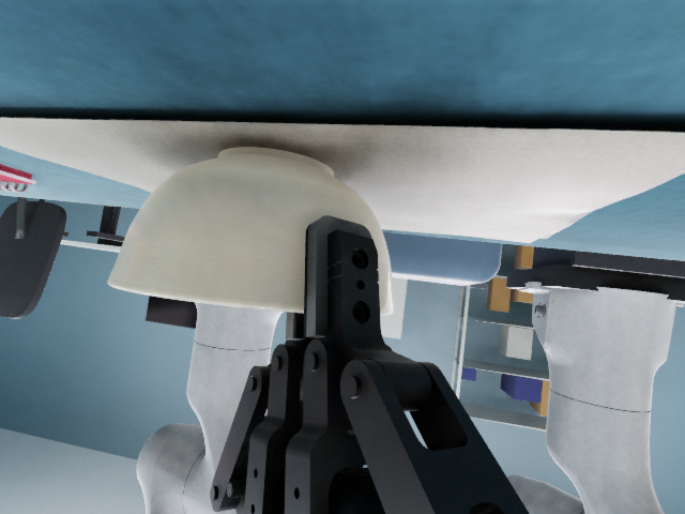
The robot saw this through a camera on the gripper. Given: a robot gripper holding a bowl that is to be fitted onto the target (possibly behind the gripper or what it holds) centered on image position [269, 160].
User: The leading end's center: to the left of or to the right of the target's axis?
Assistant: right

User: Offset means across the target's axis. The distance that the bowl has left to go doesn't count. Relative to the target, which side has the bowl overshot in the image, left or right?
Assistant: Right

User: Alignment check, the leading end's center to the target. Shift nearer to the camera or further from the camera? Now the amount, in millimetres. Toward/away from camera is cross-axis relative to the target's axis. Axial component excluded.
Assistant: 5 mm nearer

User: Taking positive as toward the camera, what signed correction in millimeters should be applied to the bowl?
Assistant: +5 mm
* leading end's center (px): (277, 167)
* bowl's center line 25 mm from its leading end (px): (270, 222)
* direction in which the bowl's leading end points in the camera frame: [0.11, -0.99, 0.06]
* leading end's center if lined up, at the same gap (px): (268, 162)
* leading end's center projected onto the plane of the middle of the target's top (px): (277, 164)
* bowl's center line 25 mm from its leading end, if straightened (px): (269, 222)
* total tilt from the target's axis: 1 degree
